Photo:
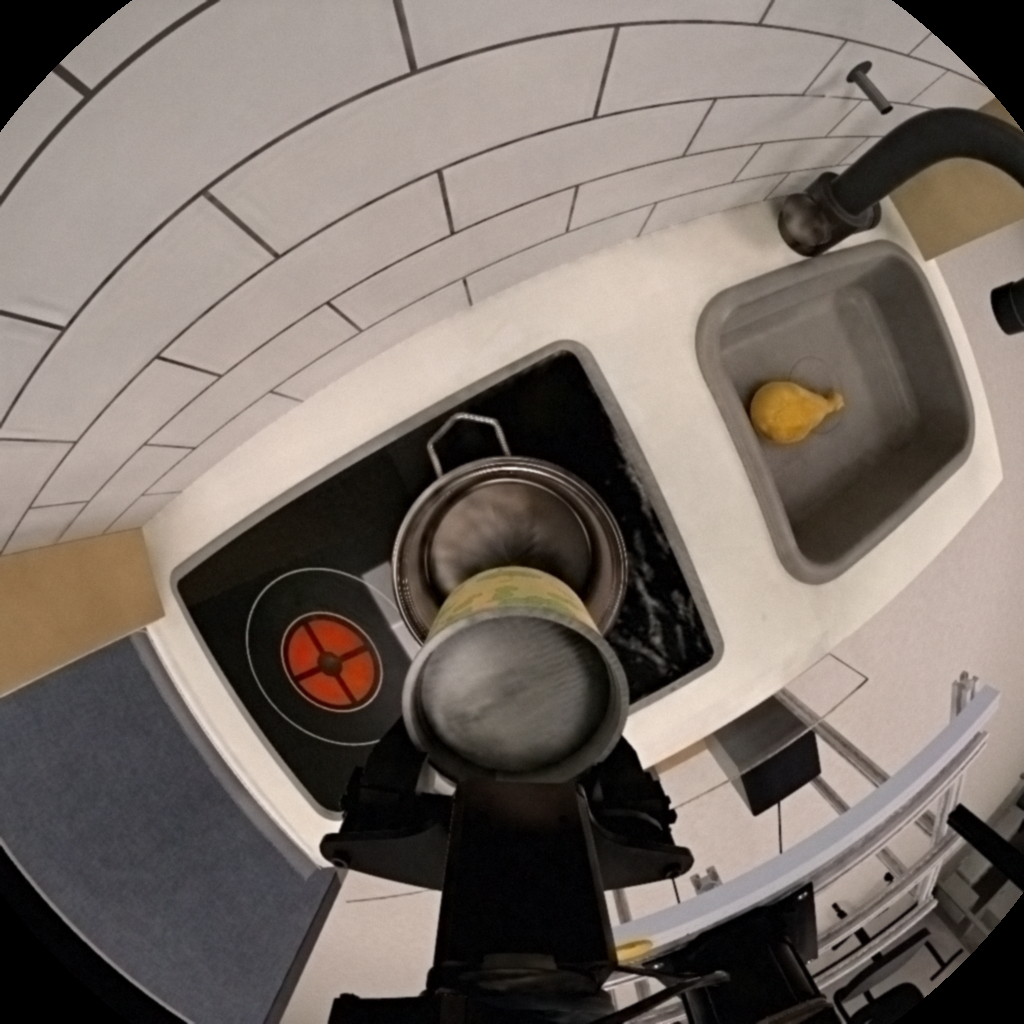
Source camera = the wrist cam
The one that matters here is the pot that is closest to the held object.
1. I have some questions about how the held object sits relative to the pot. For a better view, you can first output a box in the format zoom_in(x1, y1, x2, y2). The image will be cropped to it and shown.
zoom_in(370, 380, 830, 840)
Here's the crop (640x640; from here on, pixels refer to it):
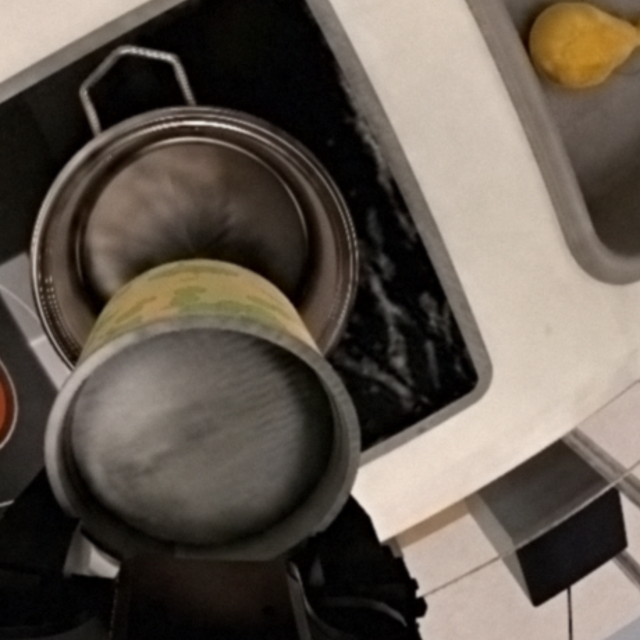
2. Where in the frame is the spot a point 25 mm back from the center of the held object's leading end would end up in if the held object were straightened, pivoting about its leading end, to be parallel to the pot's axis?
(200, 405)
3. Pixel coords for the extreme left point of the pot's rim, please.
(39, 276)
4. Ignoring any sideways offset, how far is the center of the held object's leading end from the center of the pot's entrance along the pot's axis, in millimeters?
Can't tell exactly when looking along the axis: roughly 0 to 15 mm. A look from the side would help.
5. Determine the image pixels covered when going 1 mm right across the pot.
3.4
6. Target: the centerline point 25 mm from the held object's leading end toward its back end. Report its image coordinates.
(200, 404)
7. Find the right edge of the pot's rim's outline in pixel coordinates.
(350, 272)
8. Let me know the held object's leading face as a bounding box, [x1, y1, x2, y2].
[87, 259, 309, 462]
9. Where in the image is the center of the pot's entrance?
(194, 276)
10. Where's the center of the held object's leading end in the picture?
(199, 367)
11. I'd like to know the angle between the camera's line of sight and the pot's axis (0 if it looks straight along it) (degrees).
14.1
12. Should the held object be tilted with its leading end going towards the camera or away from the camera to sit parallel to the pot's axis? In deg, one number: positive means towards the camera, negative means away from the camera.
+0.5
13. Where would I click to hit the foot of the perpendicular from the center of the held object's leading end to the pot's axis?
(194, 284)
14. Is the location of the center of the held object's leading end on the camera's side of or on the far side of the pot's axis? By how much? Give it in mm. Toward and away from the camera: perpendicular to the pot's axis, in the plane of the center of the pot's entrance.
25 mm to the far side
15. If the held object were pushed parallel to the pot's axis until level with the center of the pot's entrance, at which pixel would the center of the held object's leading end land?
(198, 355)
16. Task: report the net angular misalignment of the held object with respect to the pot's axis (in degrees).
0.7
